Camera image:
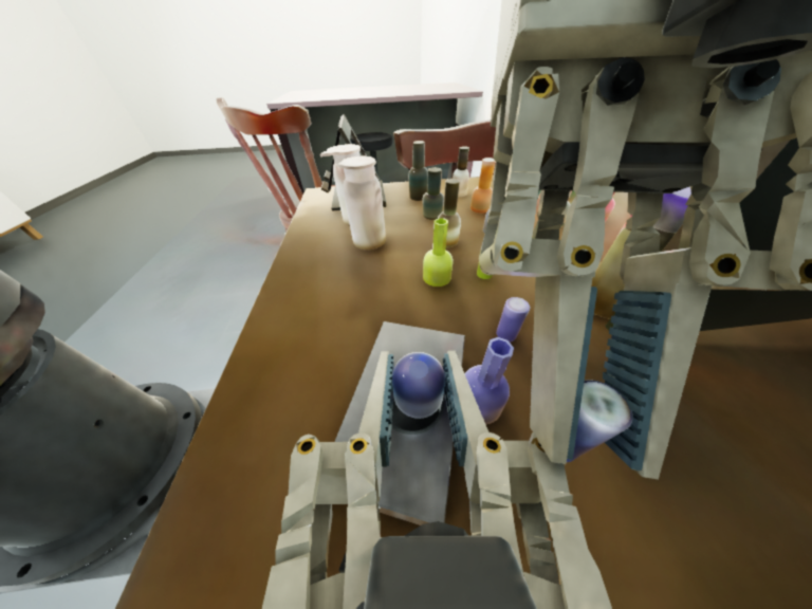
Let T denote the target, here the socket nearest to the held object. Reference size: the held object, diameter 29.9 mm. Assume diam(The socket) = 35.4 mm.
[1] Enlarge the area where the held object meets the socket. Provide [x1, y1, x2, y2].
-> [350, 320, 480, 450]
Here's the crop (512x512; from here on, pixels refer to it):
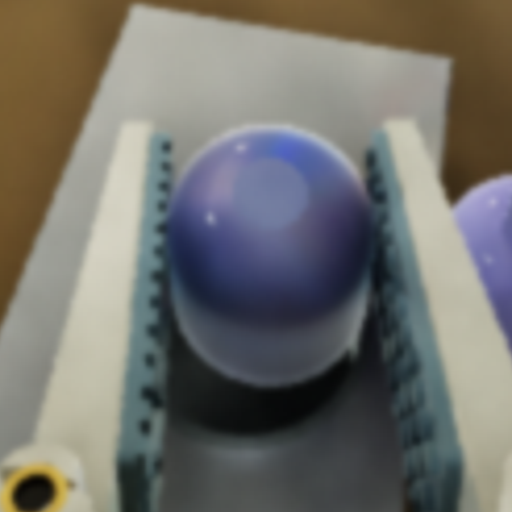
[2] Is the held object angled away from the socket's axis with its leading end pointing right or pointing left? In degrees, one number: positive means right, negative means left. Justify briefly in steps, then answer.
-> Leading end at x=269, y=289
30 mm back along its center line: x=270, y=200
If it were straight, that would be at x=270, y=186
The difference has a component of 0.6 px left
At about 7.5 px/mm, that's 0.6 / 7.5 = 0.1 mm
Its upper end leans asin(0.1 / 30) = 0° that way
Answer: 0
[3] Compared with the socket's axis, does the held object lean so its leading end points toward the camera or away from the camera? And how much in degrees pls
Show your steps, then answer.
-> Leading end at x=269, y=289
30 mm back along its center line: x=270, y=200
If it were straight, that would be at x=270, y=186
The difference has a component of 13.9 px toward the camera
At about 6.64 px/mm, that's 13.9 / 6.64 = 2.1 mm
Its upper end leans asin(2.1 / 30) = 4° that way, so its leading end points away from the camera
Answer: Away, 4°
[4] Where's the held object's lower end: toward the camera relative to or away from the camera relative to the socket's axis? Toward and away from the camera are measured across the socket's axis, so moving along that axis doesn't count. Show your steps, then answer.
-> Leading end at x=269, y=289, socket at x=244, y=314
Gap along the axis ≈ 0.9 mm
Pushed straight in, it lands at x=269, y=292
Its miss has a component of 21.8 px away from the camera
Scale that way ≈ 6.23 px/mm
Offset = 21.8 / 6.23 = 3.5 mm
Answer: Away
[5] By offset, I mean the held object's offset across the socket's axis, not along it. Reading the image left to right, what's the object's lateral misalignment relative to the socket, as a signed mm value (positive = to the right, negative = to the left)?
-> +3.9 mm
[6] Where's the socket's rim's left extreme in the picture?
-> x=129, y=313
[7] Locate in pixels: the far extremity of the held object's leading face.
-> x=267, y=202
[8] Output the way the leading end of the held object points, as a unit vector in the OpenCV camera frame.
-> [0.03, 0.66, 0.75]
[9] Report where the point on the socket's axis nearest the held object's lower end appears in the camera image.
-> x=243, y=311
